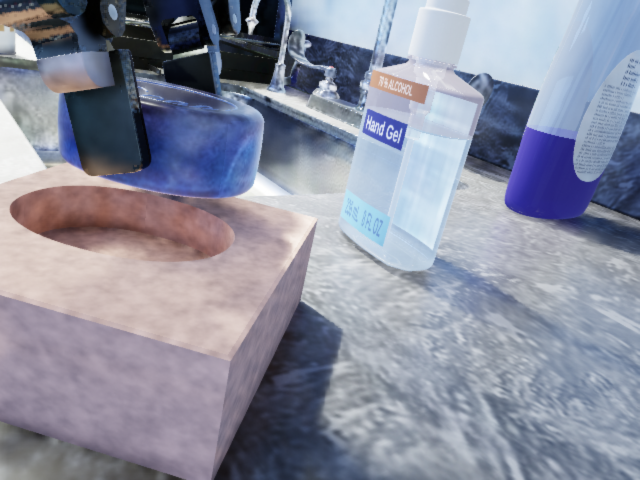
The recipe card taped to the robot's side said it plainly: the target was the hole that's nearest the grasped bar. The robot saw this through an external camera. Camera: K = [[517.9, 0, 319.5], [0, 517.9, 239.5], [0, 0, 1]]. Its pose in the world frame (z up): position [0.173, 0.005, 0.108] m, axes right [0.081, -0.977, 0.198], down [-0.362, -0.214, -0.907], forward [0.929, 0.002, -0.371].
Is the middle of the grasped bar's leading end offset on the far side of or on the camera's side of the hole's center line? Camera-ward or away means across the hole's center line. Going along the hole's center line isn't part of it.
far side
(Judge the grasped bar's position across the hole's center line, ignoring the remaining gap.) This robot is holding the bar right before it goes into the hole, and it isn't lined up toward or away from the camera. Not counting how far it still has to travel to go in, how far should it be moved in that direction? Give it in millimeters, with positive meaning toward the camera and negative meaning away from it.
+19.9 mm
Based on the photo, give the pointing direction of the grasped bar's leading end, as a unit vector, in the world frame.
[0.00, 0.01, -1.00]
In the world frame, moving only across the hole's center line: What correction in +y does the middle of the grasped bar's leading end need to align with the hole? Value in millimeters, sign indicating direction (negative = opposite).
2.2
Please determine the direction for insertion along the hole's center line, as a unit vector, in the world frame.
[0.00, 0.00, -1.00]
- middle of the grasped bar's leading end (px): (159, 169)
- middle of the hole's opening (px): (127, 219)
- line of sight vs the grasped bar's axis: 73°
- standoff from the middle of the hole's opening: 13.3 mm
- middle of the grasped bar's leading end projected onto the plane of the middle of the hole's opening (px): (156, 202)
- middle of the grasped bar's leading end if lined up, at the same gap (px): (129, 183)
